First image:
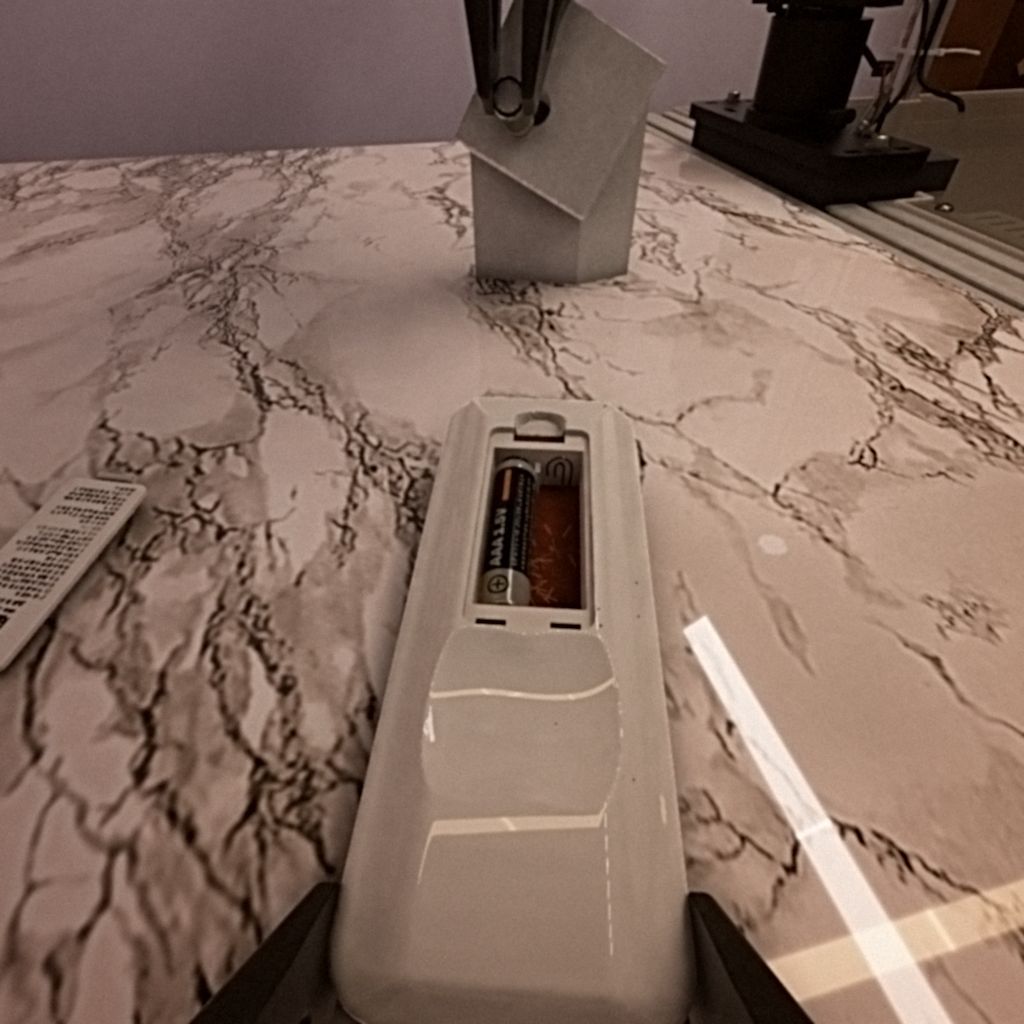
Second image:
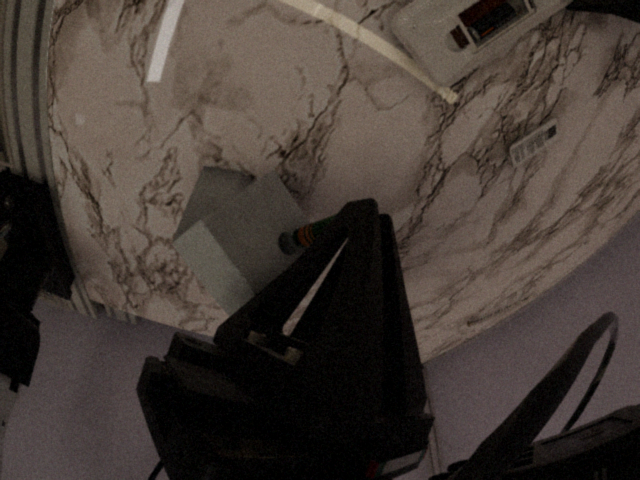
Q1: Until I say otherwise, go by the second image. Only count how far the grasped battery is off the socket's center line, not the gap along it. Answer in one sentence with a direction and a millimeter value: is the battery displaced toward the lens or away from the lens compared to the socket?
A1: It is displaced 7 mm away from the lens.

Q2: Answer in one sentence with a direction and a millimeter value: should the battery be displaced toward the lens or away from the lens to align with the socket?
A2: It should be displaced 7 mm toward the lens.

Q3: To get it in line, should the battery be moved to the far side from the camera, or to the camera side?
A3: To the camera side, 7 mm.
